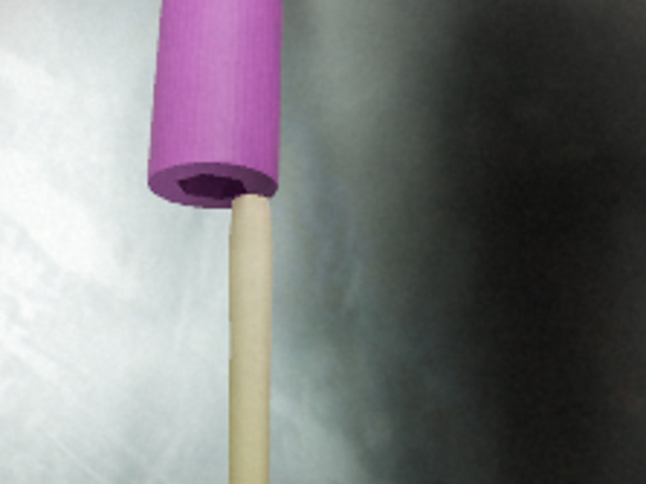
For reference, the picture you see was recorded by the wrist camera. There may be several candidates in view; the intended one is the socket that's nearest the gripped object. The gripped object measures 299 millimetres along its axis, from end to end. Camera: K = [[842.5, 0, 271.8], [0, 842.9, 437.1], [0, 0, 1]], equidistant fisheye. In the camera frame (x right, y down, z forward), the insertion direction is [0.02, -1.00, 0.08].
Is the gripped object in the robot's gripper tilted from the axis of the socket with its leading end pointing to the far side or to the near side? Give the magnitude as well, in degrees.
8° to the far side
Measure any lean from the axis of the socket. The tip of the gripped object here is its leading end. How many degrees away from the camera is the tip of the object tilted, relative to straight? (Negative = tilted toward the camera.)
8°
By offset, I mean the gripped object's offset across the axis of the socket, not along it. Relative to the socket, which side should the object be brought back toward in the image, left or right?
Left
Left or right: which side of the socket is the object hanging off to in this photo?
right
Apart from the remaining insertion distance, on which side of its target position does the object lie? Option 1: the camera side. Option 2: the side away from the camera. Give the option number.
1
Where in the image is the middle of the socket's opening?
(212, 187)
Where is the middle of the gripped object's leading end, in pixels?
(251, 196)
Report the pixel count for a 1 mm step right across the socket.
6.0
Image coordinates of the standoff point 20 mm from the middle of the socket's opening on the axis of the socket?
(207, 303)
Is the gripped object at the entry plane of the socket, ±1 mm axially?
No
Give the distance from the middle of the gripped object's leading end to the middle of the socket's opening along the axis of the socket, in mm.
5
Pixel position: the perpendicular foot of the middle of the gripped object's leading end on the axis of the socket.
(211, 216)
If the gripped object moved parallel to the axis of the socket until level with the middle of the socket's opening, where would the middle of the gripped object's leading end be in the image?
(252, 165)
